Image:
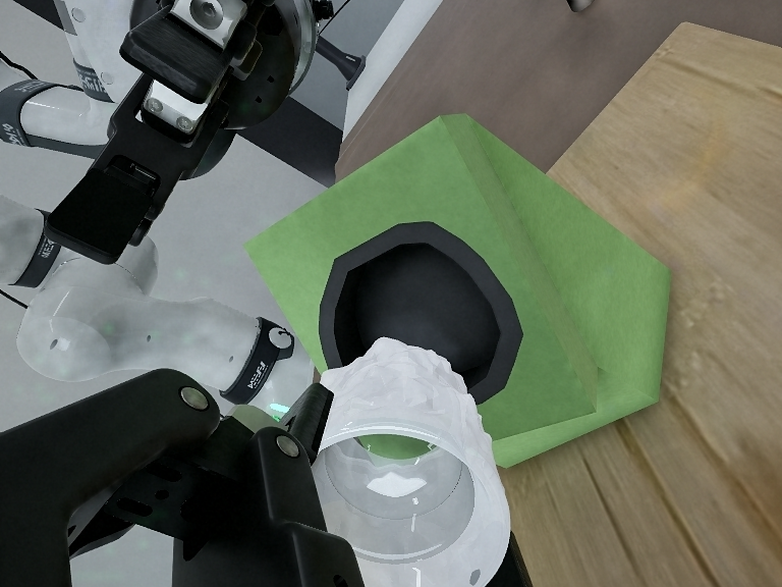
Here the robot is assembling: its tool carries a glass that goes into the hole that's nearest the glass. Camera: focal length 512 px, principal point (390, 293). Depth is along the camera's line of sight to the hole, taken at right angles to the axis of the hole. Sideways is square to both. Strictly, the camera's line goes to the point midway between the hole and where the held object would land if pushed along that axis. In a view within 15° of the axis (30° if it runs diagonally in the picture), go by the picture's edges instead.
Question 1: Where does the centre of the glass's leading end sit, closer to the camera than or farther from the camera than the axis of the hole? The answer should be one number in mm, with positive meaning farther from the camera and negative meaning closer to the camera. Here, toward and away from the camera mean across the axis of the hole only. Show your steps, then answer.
Leading end at (390, 409), hole at (407, 329)
Gap along the axis ≈ 7.8 mm
Pushed straight in, it lands at (398, 398)
Its miss has a component of 59.5 px farther from the camera
Scale that way ≈ 2.38 px/mm
Offset = 59.5 / 2.38 = 25.0 mm
Answer: 25.0
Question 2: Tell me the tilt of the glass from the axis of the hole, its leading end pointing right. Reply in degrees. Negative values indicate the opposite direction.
-13
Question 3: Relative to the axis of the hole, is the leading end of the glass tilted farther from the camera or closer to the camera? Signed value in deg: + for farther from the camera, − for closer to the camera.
12
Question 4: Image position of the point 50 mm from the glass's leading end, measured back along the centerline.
(378, 510)
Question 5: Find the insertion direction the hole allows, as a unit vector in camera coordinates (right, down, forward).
[0.36, -0.33, 0.87]
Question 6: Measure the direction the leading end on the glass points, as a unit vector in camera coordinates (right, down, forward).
[0.06, -0.29, 0.95]
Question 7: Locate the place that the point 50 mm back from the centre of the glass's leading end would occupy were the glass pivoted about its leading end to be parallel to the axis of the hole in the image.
(321, 510)
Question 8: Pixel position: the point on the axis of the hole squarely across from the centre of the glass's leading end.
(399, 339)
